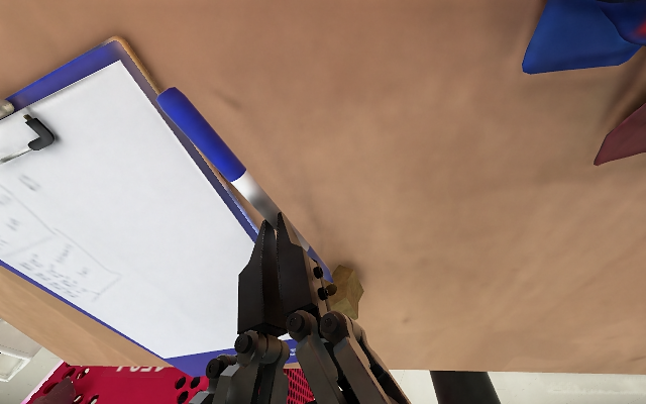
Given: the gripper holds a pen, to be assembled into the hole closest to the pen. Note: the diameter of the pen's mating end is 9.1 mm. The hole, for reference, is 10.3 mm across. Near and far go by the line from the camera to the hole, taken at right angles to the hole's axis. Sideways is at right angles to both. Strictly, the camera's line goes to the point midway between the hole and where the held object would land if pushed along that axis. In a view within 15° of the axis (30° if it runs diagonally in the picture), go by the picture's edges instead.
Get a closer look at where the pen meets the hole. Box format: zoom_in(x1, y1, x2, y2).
zoom_in(290, 220, 400, 330)
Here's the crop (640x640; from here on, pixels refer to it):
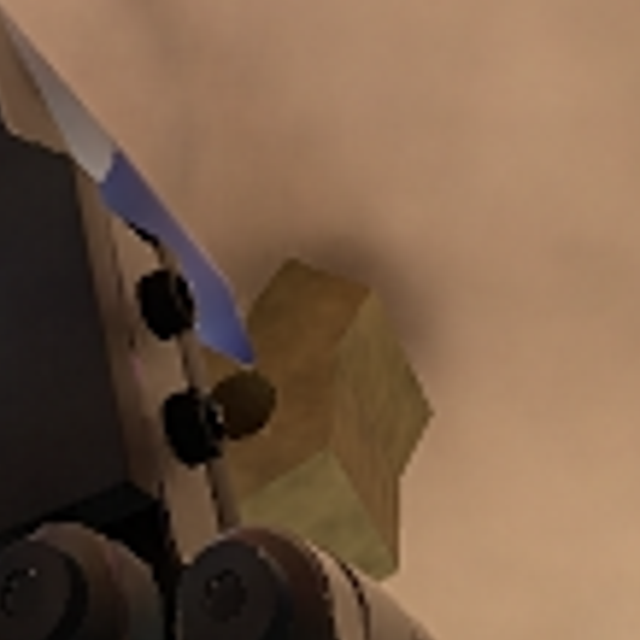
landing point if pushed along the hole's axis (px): (265,385)
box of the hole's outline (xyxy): [203, 371, 276, 440]
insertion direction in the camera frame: [0.36, 0.76, 0.55]
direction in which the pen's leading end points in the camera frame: [0.44, 0.66, 0.61]
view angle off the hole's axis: 39.2 degrees
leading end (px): (250,361)
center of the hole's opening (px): (239,405)
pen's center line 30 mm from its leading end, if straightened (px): (167,216)

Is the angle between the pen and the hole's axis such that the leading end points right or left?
right

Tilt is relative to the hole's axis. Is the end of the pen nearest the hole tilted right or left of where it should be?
right

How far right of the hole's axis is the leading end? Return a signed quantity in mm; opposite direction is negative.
4.2

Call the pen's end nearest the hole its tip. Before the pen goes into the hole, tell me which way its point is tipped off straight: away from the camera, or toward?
Away

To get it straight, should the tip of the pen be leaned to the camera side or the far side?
Lean it 3.4° to the camera side.
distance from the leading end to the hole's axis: 4.3 mm
